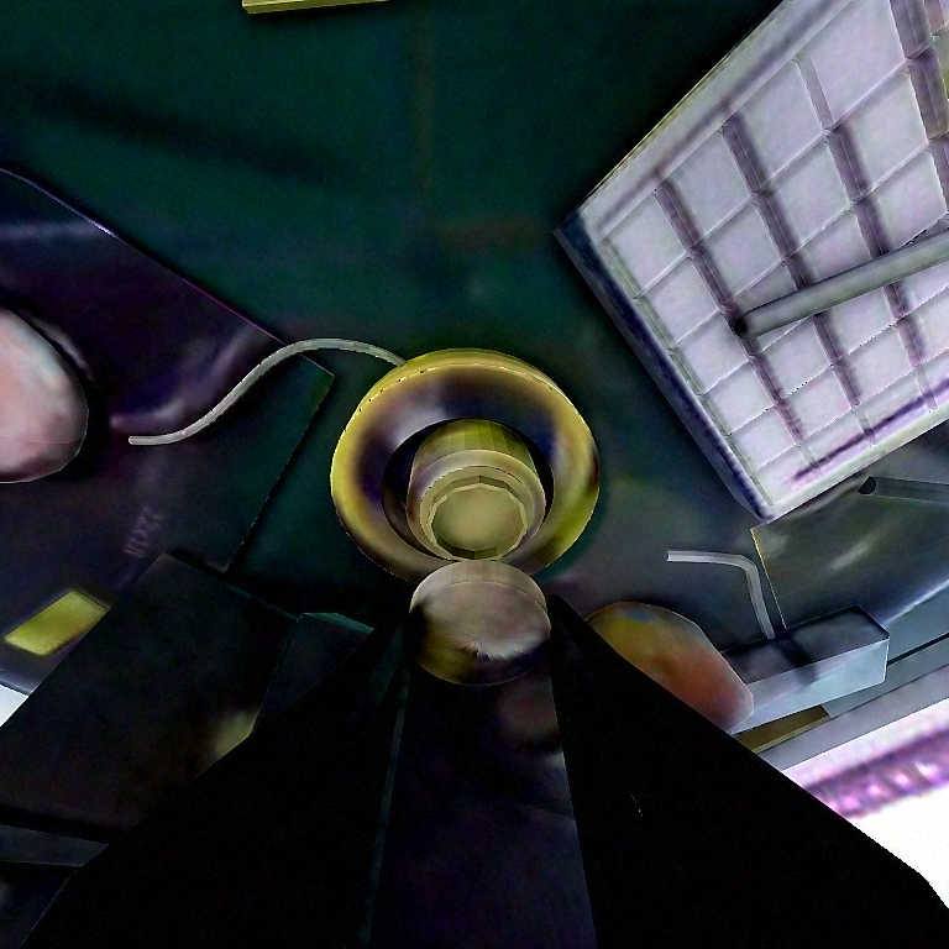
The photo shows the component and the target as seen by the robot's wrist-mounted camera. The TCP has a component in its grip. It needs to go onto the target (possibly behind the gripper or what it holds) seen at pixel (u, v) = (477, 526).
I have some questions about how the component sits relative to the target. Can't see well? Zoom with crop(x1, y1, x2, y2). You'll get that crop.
crop(340, 450, 610, 720)
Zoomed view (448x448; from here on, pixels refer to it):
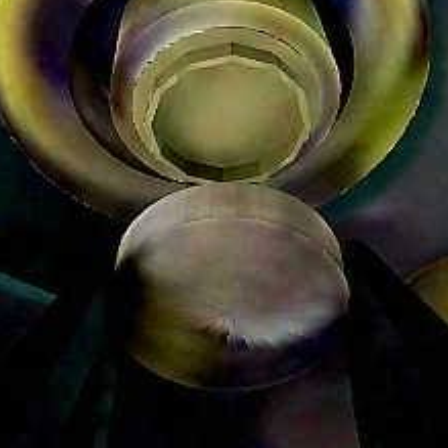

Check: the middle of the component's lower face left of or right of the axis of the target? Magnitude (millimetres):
Left, 2.2 mm

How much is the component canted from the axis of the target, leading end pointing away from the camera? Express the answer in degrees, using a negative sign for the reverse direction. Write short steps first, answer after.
If it were straight, the component would be seen about 51° from end-on
It's seen about 46° from end-on
Its rear end leans 51 - 46 = 5° closer to the camera, so its leading end points farther from the camera
So: 5

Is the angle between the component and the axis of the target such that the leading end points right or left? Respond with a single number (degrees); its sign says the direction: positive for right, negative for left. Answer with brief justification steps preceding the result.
Leading end at (229, 272)
10 mm back along its center line: (229, 319)
If it were straight, that would be at (232, 323)
The difference has a component of 3.1 px left
At about 6.14 px/mm, that's 3.1 / 6.14 = 0.5 mm
Its rear end leans asin(0.5 / 10) = 3° that way, so its leading end points right
So: 3

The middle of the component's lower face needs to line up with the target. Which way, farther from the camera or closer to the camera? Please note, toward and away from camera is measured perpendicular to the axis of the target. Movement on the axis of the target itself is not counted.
Closer
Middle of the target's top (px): (228, 126)
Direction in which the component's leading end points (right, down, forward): [0.00, -0.44, 0.90]
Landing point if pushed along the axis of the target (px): (221, 166)
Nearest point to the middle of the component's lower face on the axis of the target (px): (238, 229)
